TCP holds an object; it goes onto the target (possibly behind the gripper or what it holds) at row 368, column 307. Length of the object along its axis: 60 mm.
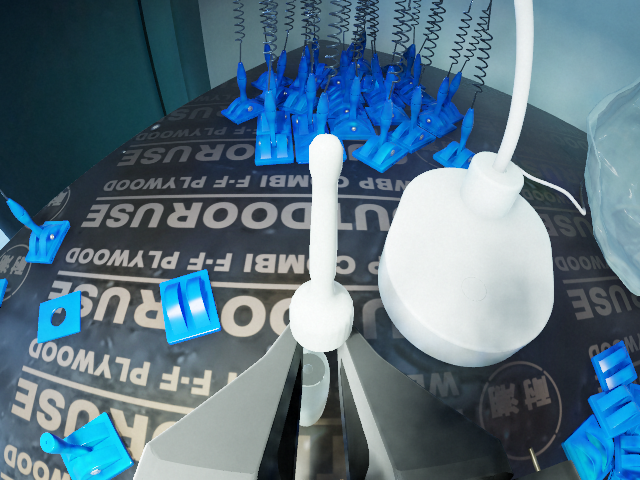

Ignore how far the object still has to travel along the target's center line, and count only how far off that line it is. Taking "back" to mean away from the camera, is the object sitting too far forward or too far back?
too far back
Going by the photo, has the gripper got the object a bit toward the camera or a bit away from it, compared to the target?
A bit away from the camera, 3 mm.
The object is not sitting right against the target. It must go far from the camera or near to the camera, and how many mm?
Near to the camera, by 3 mm.
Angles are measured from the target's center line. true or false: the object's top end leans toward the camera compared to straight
false
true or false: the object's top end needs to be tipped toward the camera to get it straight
true
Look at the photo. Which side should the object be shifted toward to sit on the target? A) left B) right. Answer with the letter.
A
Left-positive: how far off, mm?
-4 mm
